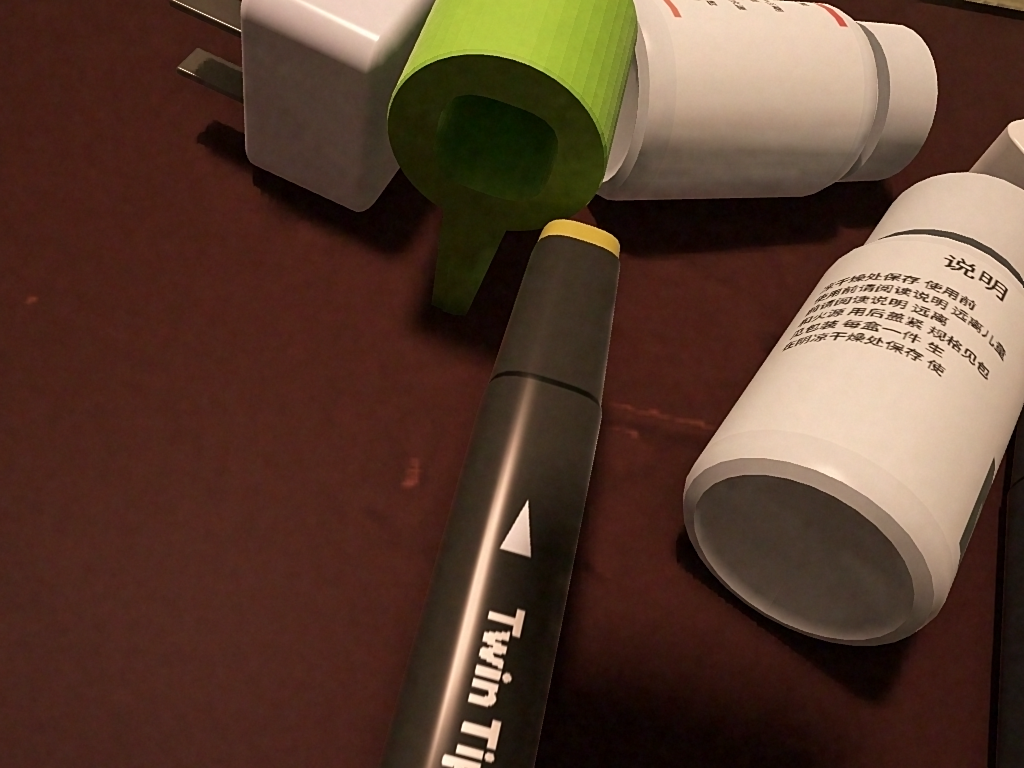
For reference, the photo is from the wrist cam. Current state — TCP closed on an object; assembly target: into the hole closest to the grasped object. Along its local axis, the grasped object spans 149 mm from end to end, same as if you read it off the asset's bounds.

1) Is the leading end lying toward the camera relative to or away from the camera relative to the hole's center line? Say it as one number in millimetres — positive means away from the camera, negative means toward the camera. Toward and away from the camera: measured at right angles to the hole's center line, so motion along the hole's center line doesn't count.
9

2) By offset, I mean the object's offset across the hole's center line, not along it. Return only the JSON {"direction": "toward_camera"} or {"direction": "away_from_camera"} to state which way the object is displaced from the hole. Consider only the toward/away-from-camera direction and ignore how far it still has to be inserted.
{"direction": "away_from_camera"}

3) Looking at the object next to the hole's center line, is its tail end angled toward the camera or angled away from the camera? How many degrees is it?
away, 6 deg

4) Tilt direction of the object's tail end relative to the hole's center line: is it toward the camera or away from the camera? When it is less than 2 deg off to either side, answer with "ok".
away

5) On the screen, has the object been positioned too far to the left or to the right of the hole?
It has been positioned too far to the right.

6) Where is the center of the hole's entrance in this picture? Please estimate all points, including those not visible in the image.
(494, 150)

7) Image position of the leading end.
(578, 245)

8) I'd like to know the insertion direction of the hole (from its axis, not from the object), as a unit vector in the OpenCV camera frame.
[0.22, -0.80, 0.56]

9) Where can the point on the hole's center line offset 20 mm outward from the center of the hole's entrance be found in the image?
(455, 262)

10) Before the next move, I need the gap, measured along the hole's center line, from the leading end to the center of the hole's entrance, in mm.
3 mm

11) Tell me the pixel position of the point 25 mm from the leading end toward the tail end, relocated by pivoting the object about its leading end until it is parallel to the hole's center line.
(542, 393)

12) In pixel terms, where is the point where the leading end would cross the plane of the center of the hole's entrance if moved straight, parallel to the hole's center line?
(582, 230)

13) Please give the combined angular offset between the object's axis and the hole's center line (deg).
6 deg
